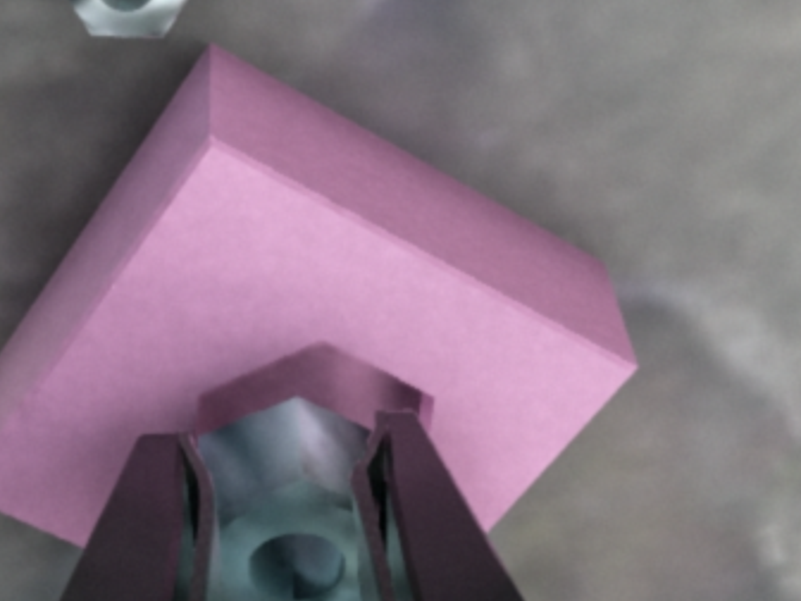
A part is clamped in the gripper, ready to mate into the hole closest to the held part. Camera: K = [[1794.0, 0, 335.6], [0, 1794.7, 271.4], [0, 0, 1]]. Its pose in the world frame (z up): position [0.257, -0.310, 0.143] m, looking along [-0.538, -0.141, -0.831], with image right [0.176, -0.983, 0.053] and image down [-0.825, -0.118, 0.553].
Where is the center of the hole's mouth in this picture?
[312, 450]
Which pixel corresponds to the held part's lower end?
[291, 470]
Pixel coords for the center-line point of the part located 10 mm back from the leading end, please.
[296, 558]
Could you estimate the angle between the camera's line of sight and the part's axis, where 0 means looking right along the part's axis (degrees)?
45
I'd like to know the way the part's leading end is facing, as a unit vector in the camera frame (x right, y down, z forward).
[-0.06, -0.62, 0.78]
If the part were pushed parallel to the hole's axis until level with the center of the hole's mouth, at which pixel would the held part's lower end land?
[290, 450]
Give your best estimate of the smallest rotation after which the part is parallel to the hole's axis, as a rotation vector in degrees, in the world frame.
[-1, 5, 0]
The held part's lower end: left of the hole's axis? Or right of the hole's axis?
left
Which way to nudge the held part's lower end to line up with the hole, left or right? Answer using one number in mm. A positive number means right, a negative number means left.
1.9
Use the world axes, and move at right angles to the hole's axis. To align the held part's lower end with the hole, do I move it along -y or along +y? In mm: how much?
1.9 mm -y
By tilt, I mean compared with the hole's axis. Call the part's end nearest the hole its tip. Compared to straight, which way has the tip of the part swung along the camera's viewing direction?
Toward the camera
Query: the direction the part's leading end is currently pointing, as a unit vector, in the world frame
[0.08, 0.02, -1.00]
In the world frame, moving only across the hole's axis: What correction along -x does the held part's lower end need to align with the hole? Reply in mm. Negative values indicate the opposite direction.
-0.3
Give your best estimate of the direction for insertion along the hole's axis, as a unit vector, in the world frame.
[0.00, 0.00, -1.00]
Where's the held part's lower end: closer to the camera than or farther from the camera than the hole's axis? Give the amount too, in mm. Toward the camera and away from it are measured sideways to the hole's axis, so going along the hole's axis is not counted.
0.1 mm closer
